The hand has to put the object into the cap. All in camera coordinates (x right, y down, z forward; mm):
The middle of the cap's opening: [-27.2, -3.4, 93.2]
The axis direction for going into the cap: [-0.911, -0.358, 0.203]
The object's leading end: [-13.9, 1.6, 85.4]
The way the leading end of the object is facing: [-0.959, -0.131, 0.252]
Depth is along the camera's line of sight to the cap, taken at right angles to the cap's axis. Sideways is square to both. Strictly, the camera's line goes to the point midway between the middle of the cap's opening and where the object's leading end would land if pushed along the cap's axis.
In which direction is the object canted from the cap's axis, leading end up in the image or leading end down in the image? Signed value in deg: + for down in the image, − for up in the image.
13

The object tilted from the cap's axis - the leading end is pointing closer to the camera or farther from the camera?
farther

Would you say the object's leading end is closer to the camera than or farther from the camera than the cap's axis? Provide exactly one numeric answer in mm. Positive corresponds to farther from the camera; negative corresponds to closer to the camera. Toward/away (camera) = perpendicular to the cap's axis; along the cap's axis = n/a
-5
